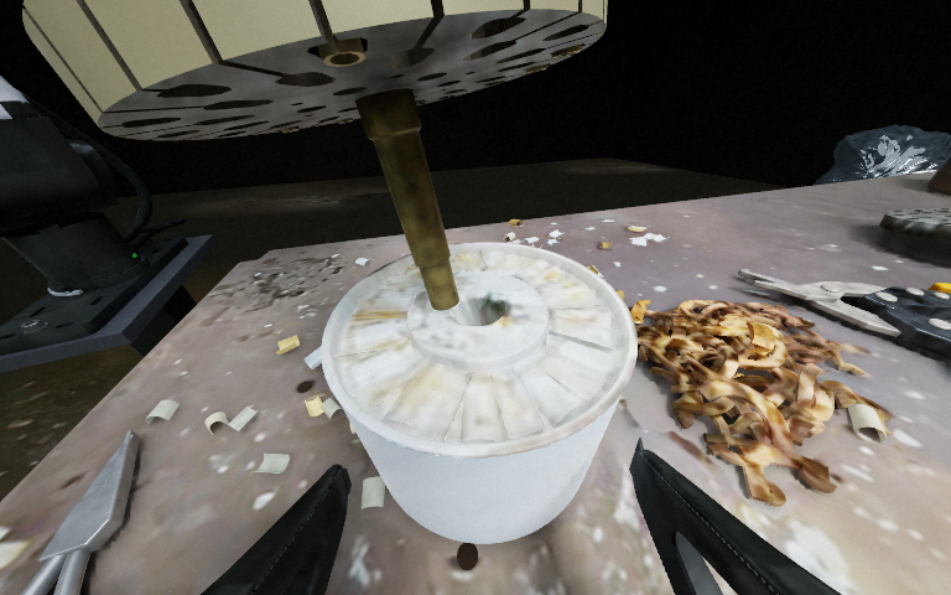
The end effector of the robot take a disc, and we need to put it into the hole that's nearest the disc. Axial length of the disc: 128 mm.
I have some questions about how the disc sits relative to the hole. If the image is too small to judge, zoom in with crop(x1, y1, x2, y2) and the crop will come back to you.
crop(370, 160, 550, 340)
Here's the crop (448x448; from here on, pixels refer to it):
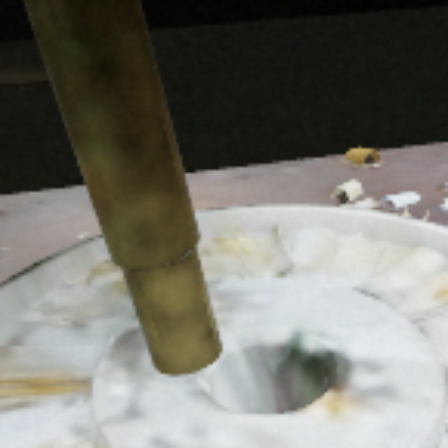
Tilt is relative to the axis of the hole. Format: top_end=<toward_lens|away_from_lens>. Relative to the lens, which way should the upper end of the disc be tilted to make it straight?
top_end=toward_lens
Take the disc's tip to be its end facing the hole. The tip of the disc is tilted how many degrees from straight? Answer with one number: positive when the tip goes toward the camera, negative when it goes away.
+5°
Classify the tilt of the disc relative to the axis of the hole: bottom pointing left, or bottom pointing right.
right
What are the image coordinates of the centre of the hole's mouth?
(266, 367)
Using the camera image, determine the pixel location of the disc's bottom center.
(188, 355)
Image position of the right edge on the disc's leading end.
(223, 348)
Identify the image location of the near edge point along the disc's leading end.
(187, 375)
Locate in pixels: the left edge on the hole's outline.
(198, 373)
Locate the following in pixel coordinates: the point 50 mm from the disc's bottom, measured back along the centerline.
(104, 72)
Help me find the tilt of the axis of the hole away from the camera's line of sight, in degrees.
52 deg
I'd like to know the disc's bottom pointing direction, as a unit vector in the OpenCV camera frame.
[0.19, 0.83, 0.52]
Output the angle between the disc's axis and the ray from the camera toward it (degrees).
59 deg
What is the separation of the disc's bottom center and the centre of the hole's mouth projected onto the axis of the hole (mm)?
3 mm
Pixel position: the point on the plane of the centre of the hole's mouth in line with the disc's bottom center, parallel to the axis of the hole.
(189, 369)
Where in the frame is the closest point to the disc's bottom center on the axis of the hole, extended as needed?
(266, 353)
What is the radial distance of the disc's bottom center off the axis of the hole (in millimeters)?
14 mm
